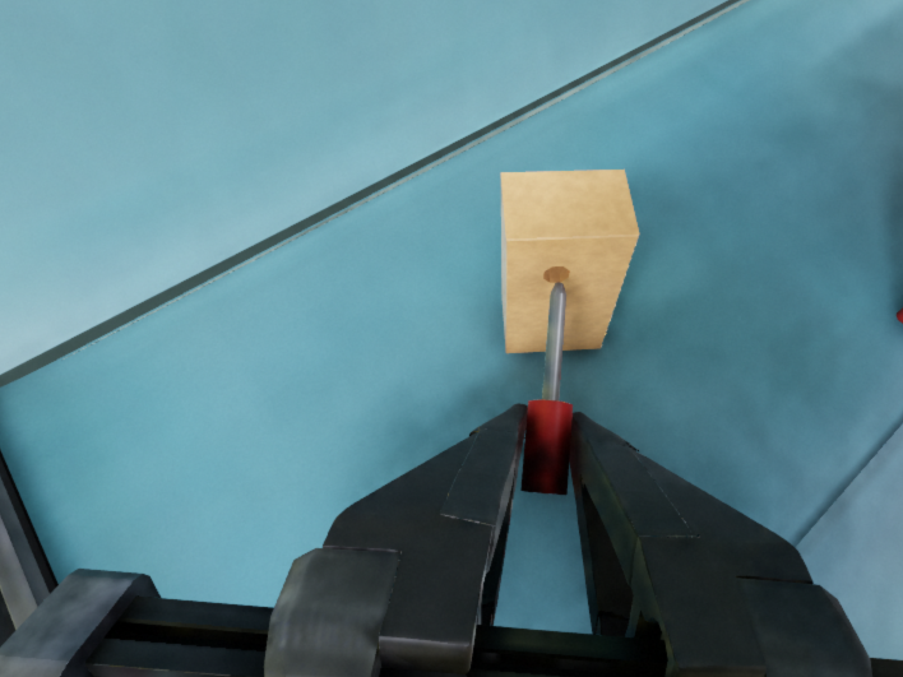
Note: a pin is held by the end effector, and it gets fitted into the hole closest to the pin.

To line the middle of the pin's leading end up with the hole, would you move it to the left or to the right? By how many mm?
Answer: 0 mm
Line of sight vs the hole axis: 52.8°
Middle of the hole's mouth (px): (556, 274)
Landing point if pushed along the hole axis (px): (556, 265)
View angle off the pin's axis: 67.6°
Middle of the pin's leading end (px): (559, 283)
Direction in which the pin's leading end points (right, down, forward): [0.08, -0.98, 0.20]
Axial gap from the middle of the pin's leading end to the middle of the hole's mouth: 7 mm
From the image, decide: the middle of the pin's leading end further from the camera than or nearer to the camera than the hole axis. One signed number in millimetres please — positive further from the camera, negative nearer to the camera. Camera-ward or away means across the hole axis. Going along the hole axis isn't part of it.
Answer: -5
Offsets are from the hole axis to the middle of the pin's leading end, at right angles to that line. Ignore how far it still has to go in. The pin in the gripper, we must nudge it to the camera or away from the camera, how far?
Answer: Away from the camera, 5 mm.
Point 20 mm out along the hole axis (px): (563, 326)
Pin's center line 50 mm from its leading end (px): (547, 444)
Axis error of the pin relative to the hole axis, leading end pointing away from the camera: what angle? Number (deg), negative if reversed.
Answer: -13.4
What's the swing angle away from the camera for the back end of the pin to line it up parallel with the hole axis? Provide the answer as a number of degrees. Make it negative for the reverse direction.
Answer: -13.4
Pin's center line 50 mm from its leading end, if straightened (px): (579, 434)
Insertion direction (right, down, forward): [-0.08, -0.89, 0.44]
